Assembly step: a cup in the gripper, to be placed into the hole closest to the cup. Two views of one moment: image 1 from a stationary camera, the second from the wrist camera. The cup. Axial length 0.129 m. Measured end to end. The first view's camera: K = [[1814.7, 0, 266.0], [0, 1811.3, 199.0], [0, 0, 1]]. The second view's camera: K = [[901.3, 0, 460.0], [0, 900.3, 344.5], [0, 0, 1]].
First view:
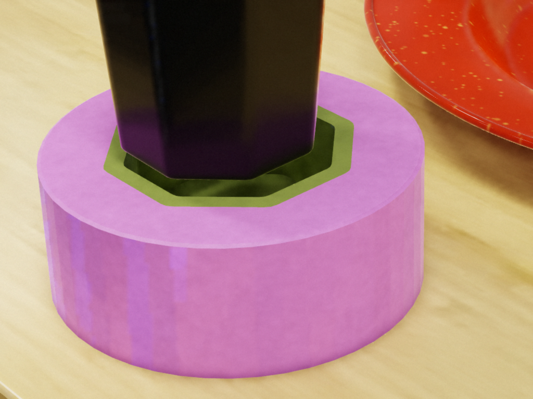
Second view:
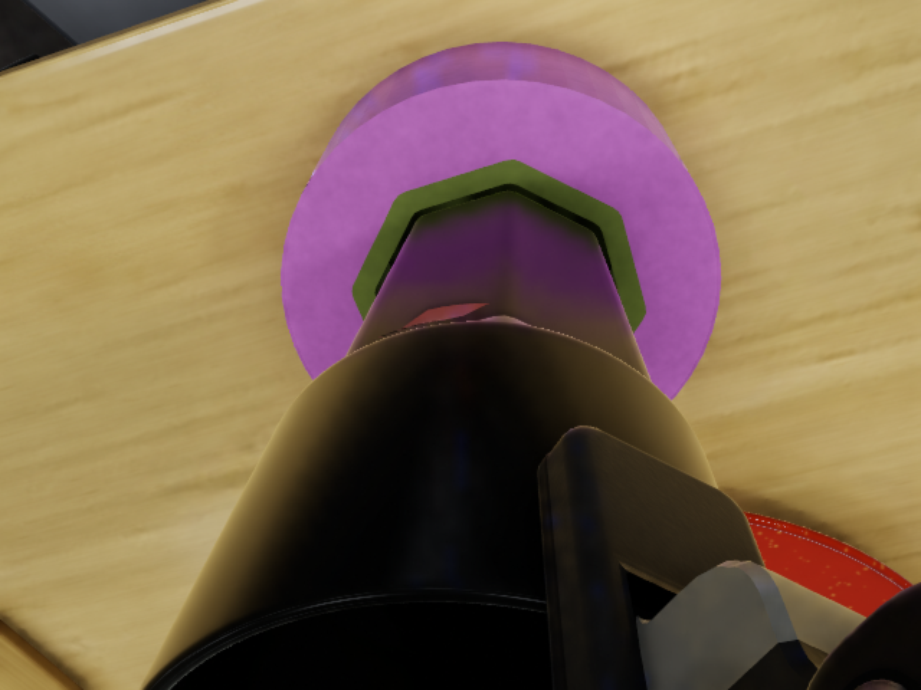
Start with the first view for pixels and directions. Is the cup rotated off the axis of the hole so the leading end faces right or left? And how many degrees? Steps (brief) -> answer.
Leading end at (220, 132)
30 mm back along its center line: (215, 30)
If it were straight, that would be at (214, 29)
The difference has a component of 1.0 px right
At about 3.91 px/mm, that's 1.0 / 3.91 = 0.3 mm
Its rear end leans asin(0.3 / 30) = 1° that way, so its leading end points left
So: 1° left
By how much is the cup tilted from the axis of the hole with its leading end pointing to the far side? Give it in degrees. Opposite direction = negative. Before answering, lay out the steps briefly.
Leading end at (220, 132)
30 mm back along its center line: (215, 30)
If it were straight, that would be at (214, 29)
The difference has a component of 1.7 px to the near side
At about 1.63 px/mm, that's 1.7 / 1.63 = 1.0 mm
Its rear end leans asin(1.0 / 30) = 2° that way, so its leading end points to the far side
So: 2
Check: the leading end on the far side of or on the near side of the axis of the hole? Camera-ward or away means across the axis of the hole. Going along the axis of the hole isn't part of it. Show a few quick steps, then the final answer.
The first view: leading end at (220, 132), hole at (230, 145)
The second view: leading end at (498, 300), hole at (498, 302)
Let g be the gap along the axis, d the offset away from the first view's camera, and s the offset to the right in the first view
s ≈ -2.6 mm
In the first view it looks 3.6 mm out along the axis: 0.88 g + 0.47 d = 3.6
In the second view it looks 0.0 mm across the axis (right is positive): 0.93 d - 0.36 s = 0.0
Solving: g = 4.6 mm, d = -1.0 mm
So: Near side
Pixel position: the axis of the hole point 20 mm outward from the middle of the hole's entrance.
(227, 78)
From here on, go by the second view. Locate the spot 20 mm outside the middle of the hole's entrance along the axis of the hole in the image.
(499, 344)
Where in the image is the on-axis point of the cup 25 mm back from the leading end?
(495, 355)
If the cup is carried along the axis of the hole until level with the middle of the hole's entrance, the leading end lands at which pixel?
(498, 291)
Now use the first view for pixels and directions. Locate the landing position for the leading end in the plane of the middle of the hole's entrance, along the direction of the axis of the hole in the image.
(221, 148)
